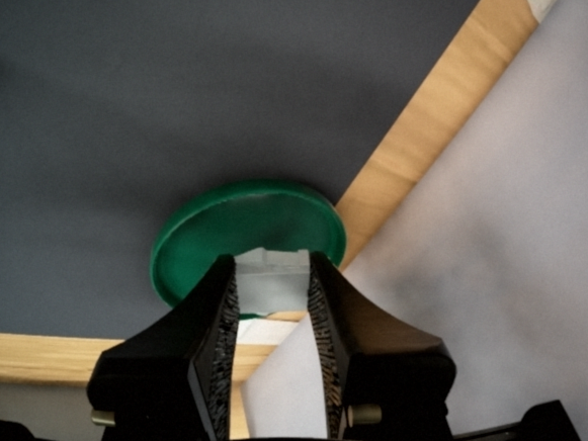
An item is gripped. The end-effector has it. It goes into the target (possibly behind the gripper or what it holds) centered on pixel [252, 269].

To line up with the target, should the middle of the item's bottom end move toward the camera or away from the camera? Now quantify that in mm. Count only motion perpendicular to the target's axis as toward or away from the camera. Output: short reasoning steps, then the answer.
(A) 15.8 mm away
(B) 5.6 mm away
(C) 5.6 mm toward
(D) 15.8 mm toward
Leading end at (271, 275), target at (252, 269)
Gap along the axis ≈ 16.8 mm
Pushed straight in, it lands at (261, 242)
Its miss has a component of 23.5 px toward the camera
Scale that way ≈ 1.49 px/mm
Offset = 23.5 / 1.49 = 15.8 mm
Answer: A
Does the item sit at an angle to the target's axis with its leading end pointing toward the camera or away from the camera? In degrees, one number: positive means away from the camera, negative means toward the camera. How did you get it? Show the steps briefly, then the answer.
Leading end at (271, 275)
10 mm back along its center line: (271, 296)
If it were straight, that would be at (277, 297)
The difference has a component of 1.9 px toward the camera
At about 1.47 px/mm, that's 1.9 / 1.47 = 1.3 mm
Its tail end leans asin(1.3 / 10) = 7° that way, so its leading end points away from the camera
Answer: 7
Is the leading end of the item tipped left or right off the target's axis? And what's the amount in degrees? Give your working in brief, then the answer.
Leading end at (271, 275)
10 mm back along its center line: (271, 296)
If it were straight, that would be at (277, 297)
The difference has a component of 5.5 px left
At about 2.81 px/mm, that's 5.5 / 2.81 = 2.0 mm
Its tail end leans asin(2.0 / 10) = 12° that way, so its leading end points right
Answer: 12 degrees right
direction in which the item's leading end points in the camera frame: [-0.01, -0.76, 0.64]
